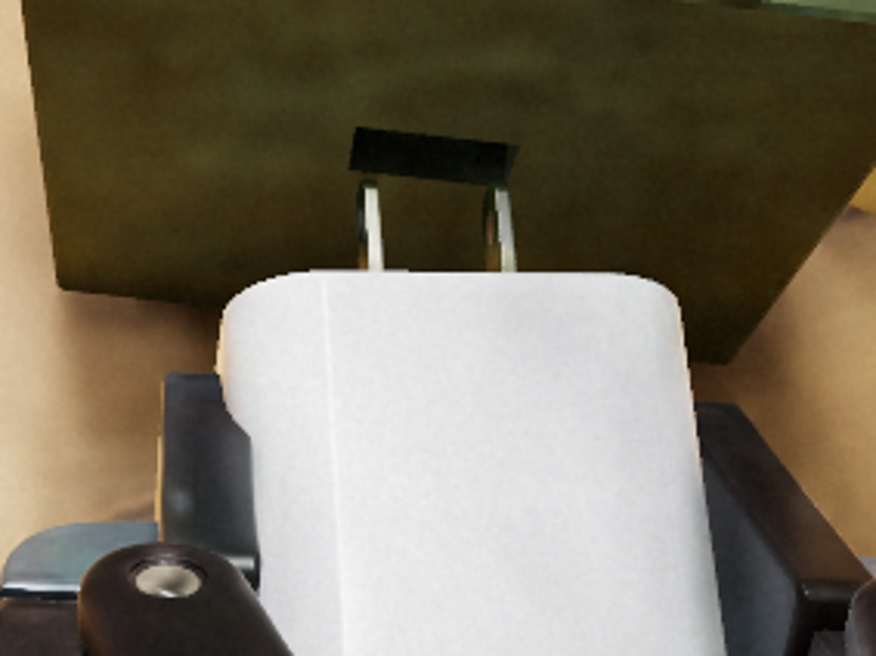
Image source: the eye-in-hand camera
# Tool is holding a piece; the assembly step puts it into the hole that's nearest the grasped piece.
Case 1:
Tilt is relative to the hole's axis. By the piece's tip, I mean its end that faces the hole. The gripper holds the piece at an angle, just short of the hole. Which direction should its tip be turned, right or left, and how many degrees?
Right, 7 degrees

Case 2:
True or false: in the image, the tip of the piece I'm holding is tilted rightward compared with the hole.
False

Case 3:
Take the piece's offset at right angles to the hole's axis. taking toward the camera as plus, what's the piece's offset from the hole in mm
+3.2 mm

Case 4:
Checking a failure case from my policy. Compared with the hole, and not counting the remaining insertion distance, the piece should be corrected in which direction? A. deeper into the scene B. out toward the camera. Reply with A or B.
A

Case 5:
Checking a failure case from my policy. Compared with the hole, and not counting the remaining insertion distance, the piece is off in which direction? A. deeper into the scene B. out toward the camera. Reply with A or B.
B
